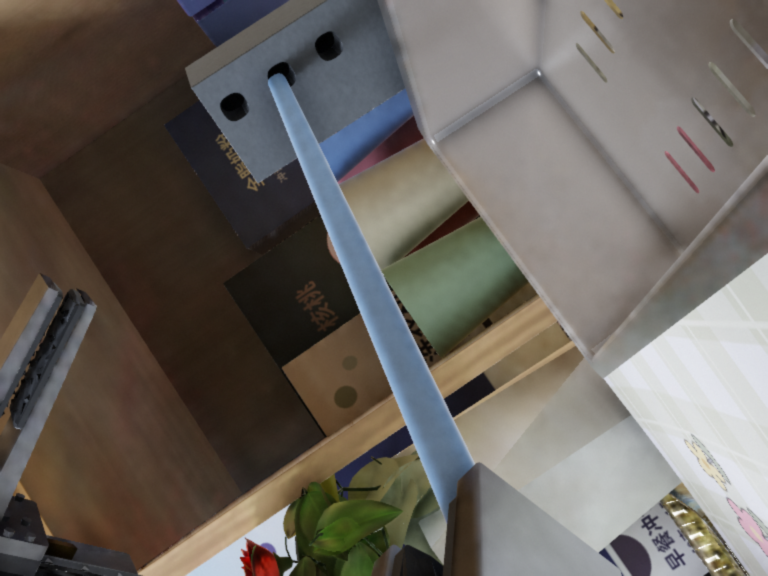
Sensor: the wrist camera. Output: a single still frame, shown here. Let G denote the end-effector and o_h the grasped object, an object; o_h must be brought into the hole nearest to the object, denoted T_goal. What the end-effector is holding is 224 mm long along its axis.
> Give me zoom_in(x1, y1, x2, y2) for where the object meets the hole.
zoom_in(210, 30, 310, 130)
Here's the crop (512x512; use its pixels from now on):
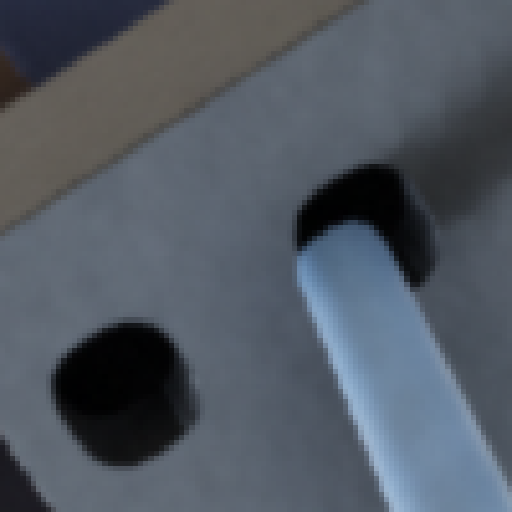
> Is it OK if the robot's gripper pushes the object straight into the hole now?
Not yet. Swing the object's rear end 11° up in the image, pivoting on its leading end. Shift the object 1.6 mm right and 0.8 mm up in the image. Then guide it straight in.
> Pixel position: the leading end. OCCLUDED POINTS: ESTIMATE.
[343, 262]
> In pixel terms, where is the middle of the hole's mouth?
[368, 239]
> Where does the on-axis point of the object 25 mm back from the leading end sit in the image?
[440, 479]
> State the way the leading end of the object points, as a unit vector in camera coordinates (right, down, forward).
[-0.28, -0.60, 0.75]
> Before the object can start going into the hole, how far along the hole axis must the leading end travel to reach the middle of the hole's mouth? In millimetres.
1.6 mm
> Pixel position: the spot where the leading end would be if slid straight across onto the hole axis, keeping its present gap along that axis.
[373, 245]
